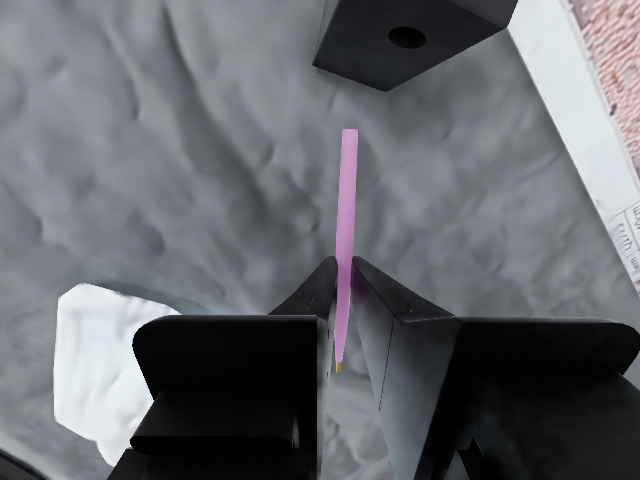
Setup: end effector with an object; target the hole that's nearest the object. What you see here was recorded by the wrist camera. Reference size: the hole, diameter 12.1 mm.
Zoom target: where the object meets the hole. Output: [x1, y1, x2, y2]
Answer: [200, 0, 510, 310]
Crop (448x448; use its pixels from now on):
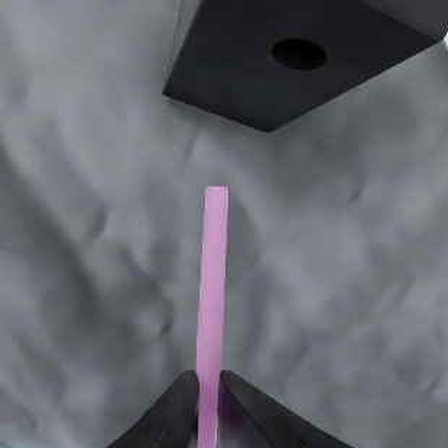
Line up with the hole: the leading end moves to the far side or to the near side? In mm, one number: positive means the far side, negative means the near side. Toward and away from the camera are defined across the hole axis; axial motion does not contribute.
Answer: 2
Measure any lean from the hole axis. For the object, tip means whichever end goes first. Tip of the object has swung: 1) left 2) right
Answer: 1
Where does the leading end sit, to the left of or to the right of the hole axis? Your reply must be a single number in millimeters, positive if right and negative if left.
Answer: -10
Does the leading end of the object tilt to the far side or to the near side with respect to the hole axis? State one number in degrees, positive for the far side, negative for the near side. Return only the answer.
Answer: -9
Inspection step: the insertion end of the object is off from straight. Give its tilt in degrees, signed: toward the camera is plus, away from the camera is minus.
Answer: 9°
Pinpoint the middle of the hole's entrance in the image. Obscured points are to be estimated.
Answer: [298, 55]
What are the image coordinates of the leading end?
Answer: [217, 186]
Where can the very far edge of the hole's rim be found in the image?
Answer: [293, 69]
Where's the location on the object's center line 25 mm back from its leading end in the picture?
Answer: [212, 289]
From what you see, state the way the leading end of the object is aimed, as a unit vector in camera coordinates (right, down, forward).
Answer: [0.00, -0.91, -0.41]
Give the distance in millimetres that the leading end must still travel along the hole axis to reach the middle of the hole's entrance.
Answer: 30 mm
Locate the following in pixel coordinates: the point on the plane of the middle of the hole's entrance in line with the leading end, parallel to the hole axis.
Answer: [256, 40]
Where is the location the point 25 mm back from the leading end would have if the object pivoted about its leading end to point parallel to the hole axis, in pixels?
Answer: [189, 288]
